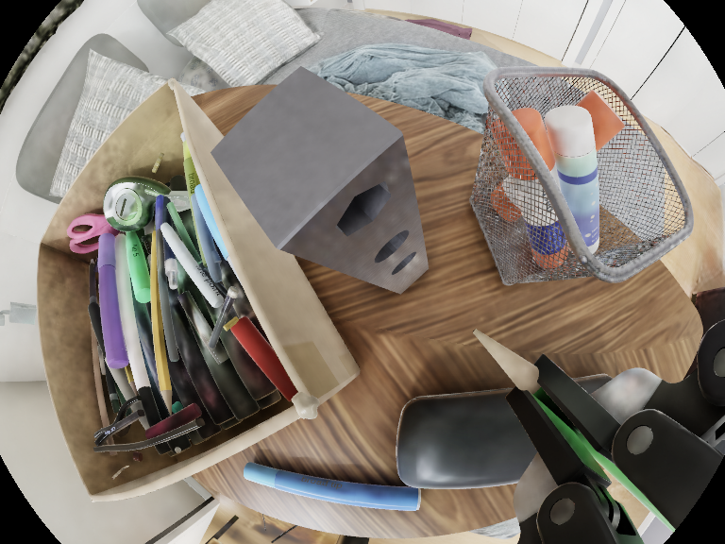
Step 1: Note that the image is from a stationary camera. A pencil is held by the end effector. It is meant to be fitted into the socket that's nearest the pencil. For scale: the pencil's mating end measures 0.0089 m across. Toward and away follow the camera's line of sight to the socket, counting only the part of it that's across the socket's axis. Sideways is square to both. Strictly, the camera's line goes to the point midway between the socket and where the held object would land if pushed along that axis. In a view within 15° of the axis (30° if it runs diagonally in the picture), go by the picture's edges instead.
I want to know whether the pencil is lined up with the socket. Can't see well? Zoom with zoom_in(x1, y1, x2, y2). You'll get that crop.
zoom_in(300, 220, 560, 480)
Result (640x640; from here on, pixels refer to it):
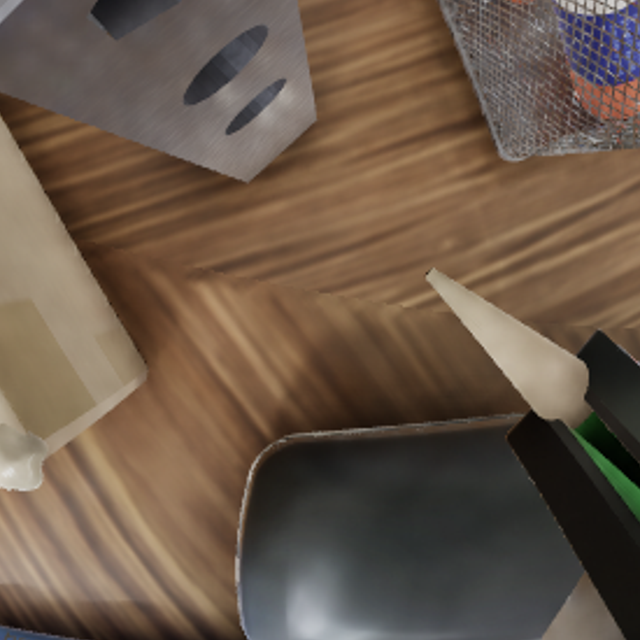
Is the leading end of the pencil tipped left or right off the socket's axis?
Left
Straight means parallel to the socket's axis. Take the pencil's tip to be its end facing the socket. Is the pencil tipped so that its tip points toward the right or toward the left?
Its tip points toward the left.
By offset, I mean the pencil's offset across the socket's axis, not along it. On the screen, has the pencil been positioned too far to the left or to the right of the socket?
It has been positioned too far to the right.
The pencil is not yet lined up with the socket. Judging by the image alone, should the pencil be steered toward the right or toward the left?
Toward the left
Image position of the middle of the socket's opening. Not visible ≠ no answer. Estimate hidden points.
[226, 66]
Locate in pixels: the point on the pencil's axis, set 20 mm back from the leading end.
[551, 379]
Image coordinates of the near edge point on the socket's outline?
[215, 54]
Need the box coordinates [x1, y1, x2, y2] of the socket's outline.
[183, 24, 268, 105]
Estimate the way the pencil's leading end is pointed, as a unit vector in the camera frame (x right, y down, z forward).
[-0.71, -0.62, 0.33]
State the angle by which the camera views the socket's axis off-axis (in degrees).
75°
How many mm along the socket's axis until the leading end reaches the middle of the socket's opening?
33.4 mm
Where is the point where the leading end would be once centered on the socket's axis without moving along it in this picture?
[420, 280]
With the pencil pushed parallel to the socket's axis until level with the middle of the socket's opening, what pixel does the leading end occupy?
[235, 59]
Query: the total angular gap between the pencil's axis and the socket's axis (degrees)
8°
